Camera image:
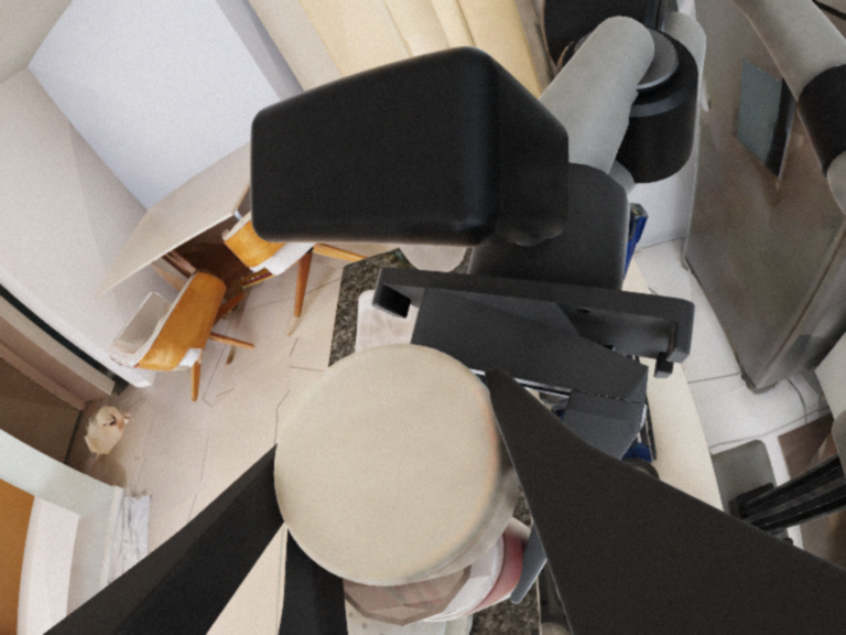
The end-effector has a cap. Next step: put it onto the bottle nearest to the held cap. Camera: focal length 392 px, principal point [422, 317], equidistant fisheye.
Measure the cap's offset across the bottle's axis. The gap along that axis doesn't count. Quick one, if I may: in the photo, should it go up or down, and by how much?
Down, 15 mm

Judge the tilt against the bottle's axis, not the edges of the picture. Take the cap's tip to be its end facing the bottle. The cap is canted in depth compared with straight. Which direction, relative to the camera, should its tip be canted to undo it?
Toward the camera

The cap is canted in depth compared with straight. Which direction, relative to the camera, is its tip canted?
Away from the camera

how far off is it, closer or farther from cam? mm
closer, 2 mm

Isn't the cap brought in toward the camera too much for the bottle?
Yes

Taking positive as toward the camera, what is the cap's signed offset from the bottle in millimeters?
+2 mm

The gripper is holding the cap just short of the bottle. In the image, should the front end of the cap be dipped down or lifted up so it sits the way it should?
down

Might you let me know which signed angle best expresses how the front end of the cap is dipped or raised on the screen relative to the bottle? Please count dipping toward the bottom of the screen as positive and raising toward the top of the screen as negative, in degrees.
-1.7°

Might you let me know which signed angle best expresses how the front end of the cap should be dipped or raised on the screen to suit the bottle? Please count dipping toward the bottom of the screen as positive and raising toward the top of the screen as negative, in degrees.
+1.7°
